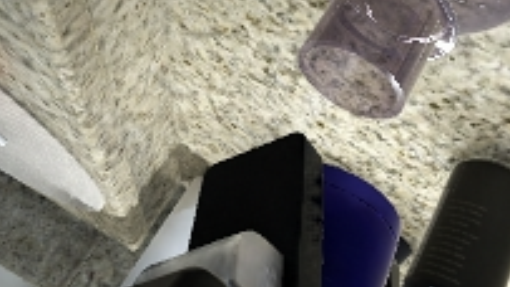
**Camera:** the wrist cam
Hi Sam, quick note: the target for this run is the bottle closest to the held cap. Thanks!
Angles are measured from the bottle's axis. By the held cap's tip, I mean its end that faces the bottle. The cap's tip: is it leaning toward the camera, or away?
away

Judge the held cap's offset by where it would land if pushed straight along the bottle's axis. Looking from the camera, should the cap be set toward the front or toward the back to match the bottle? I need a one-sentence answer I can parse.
It should be set toward the front.

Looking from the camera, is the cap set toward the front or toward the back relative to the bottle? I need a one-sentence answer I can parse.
It is set toward the back.

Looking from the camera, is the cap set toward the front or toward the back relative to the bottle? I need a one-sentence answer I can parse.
It is set toward the back.

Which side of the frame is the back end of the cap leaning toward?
Right

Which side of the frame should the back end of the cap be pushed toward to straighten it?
Left

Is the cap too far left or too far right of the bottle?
right
